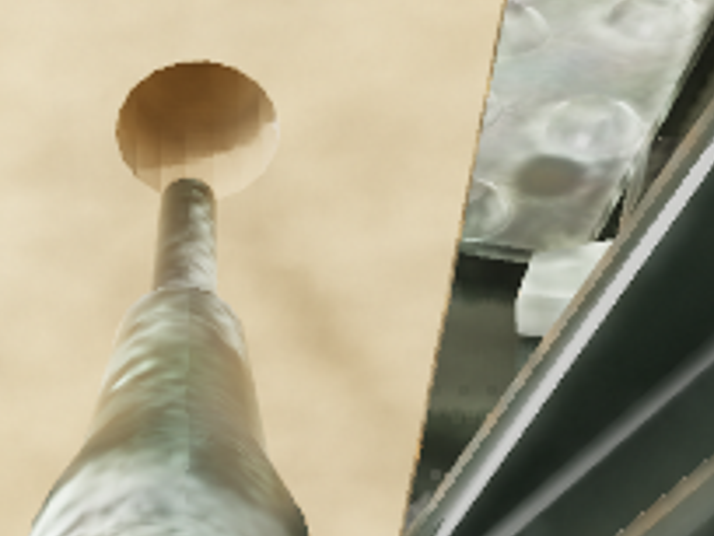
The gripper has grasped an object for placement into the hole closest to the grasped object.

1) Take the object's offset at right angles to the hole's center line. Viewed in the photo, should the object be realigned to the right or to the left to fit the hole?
Right
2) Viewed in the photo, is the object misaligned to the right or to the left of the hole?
Left
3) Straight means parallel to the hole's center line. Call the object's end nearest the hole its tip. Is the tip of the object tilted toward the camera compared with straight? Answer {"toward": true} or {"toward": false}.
{"toward": false}
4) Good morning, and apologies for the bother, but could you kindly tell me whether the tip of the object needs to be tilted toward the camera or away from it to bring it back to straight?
Toward
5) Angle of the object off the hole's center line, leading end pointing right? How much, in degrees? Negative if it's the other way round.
2
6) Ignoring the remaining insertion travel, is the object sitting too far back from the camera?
Yes.
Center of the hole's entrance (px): (197,131)
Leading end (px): (188,203)
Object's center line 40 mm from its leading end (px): (175,465)
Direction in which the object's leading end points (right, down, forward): [0.09, -0.37, 0.92]
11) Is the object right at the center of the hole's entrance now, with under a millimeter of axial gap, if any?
No
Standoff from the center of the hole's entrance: 9.4 mm
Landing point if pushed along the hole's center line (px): (186,140)
